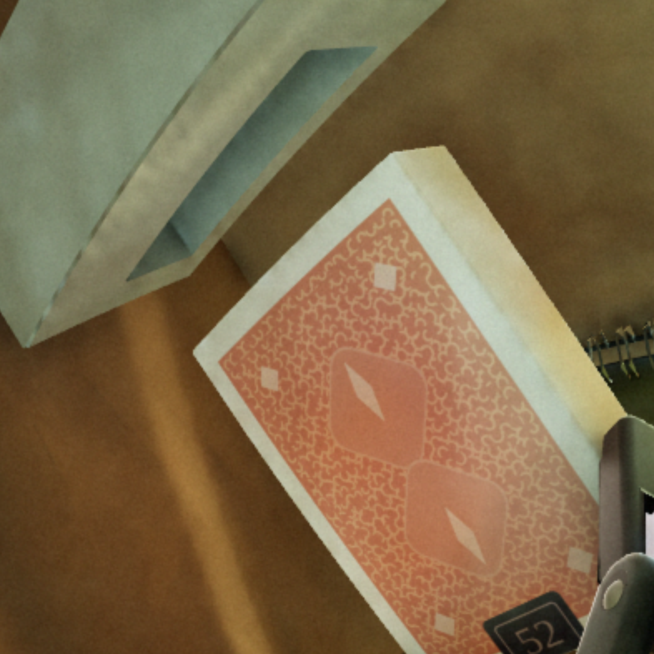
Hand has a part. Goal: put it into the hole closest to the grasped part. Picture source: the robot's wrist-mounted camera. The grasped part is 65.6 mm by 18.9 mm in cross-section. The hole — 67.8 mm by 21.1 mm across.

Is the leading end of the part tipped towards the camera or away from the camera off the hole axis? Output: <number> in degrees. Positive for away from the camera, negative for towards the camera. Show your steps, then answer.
If it were straight, the part would be seen about 78° from end-on
It's seen about 77° from end-on
Its back end leans 78 - 77 = 1° towards the camera, so its leading end points away from the camera
=> +1
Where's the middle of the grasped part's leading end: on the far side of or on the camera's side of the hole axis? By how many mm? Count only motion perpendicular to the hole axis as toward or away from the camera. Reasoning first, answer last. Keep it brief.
Leading end at (305, 251), hole at (237, 168)
Gap along the axis ≈ 20.1 mm
Pushed straight in, it lands at (250, 172)
Its miss has a component of 10.8 px away from the camera
Scale that way ≈ 1.6 px/mm
Offset = 10.8 / 1.6 = 6.8 mm
=> far side, 6.8 mm
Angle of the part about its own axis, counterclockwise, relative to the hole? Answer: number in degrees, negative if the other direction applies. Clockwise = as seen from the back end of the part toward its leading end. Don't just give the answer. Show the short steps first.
Across its leading end, its midline runs from (218, 339) to (419, 146)
Matched to the hole, that would run from (223, 336) to (414, 147)
So it's rolled about 3° clockwise
=> -3
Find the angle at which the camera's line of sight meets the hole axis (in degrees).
71°
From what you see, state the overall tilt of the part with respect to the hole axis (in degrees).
2°
